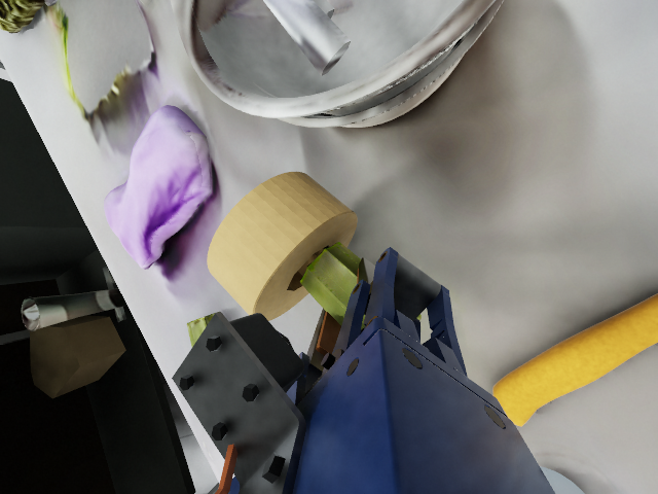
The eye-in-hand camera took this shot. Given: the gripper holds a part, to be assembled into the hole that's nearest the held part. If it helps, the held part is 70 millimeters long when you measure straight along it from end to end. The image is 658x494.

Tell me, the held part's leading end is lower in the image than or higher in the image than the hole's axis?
Higher
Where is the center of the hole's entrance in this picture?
[310, 269]
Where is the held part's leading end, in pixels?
[321, 263]
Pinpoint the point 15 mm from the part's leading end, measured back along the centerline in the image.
[336, 278]
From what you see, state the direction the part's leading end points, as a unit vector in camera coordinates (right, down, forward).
[-0.70, -0.64, 0.32]
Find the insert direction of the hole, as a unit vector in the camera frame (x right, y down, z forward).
[-0.72, -0.63, 0.28]
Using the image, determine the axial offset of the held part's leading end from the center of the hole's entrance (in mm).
3.6
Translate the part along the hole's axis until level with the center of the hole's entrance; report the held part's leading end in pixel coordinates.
[317, 260]
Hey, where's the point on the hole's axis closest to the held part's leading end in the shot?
[314, 273]
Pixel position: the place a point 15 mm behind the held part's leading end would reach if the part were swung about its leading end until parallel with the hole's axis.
[337, 278]
